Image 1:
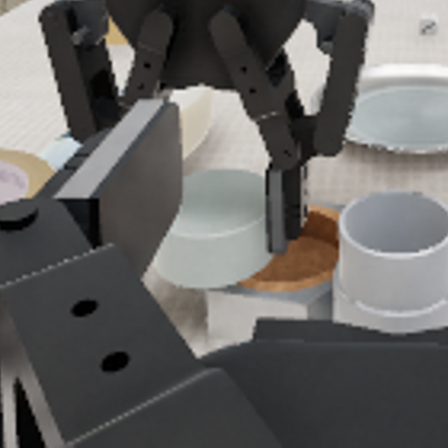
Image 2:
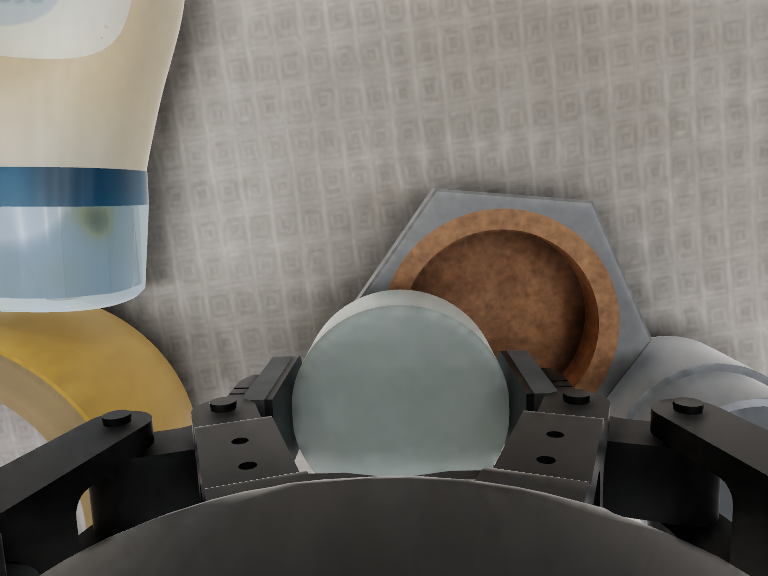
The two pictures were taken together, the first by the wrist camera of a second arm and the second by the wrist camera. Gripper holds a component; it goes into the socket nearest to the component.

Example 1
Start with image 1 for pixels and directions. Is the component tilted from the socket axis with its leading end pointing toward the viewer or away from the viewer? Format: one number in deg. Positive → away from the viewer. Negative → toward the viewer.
0.7

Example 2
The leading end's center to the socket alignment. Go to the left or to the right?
Right

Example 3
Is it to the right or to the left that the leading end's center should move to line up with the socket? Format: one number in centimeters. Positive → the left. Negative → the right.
-3.01

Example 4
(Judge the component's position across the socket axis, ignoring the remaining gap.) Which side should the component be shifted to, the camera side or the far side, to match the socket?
The far side, 5.1 mm.

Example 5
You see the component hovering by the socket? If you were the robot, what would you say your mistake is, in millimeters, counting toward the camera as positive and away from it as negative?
+5.1 mm

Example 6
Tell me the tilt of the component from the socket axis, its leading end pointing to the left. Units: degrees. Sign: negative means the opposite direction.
-0.2

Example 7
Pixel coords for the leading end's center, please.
(216, 248)

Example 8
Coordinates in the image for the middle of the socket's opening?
(287, 243)

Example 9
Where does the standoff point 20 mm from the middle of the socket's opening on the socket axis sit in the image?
(286, 199)

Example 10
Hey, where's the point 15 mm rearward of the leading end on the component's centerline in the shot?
(215, 214)

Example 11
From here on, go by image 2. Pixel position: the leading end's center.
(400, 384)

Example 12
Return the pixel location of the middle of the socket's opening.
(499, 327)

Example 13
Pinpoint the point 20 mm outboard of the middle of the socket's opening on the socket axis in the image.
(512, 345)

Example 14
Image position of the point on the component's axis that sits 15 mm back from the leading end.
(400, 403)

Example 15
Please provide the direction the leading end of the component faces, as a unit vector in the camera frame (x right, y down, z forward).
[0.03, -0.17, 0.99]

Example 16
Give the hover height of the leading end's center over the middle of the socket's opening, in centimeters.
0.44

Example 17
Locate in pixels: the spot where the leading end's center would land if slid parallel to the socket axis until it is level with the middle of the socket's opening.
(400, 379)

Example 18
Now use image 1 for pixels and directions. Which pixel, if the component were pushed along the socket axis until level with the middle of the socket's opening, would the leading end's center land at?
(216, 257)
